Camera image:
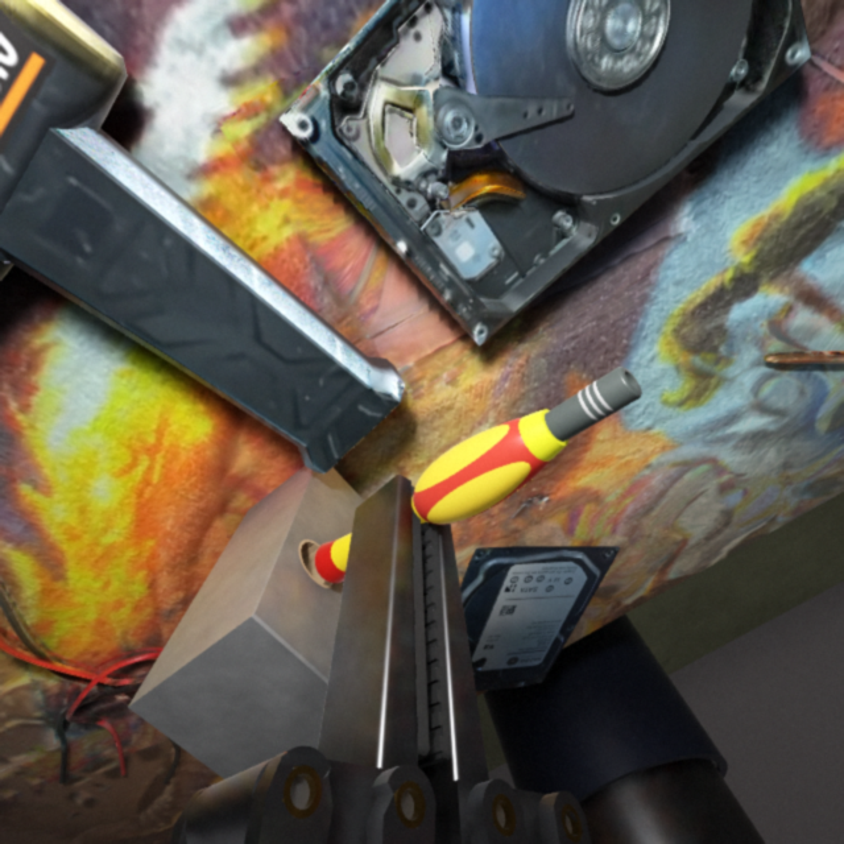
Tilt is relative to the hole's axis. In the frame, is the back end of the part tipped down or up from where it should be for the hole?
down

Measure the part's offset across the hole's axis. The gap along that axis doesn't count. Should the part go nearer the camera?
No

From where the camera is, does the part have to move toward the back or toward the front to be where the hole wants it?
back

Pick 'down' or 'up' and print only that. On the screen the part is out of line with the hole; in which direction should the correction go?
up

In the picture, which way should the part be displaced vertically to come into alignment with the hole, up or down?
Up

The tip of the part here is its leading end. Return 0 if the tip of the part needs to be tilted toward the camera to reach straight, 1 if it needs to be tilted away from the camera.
0
